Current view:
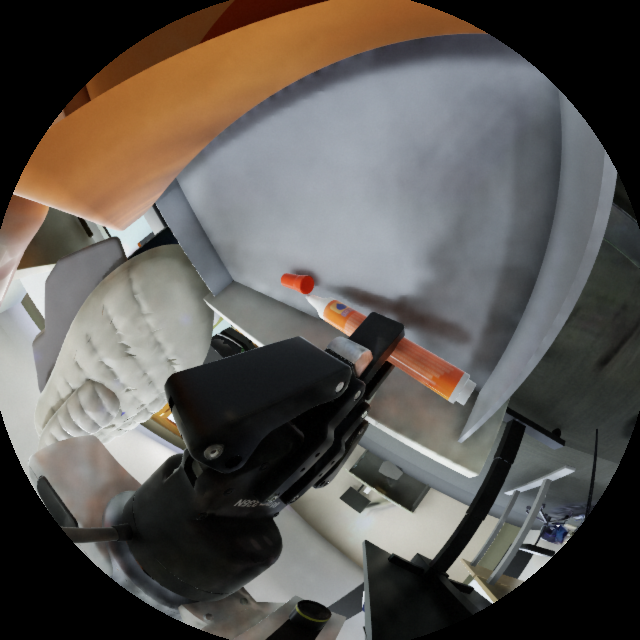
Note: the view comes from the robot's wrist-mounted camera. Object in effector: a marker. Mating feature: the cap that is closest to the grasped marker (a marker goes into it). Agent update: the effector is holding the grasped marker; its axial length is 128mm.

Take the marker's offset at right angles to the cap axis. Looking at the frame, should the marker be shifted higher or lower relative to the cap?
Higher
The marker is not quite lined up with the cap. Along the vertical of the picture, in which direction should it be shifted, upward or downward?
Upward
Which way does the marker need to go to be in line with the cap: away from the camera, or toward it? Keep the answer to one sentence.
It needs to go toward the camera.
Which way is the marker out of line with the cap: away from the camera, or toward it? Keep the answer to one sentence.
It is out of line away from the camera.
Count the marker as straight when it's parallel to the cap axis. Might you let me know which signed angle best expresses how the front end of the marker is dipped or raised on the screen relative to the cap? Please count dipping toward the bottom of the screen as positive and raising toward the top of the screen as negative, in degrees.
-9°
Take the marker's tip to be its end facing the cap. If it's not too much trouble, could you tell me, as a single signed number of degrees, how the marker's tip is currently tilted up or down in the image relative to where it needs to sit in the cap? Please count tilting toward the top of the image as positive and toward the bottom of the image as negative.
+9°
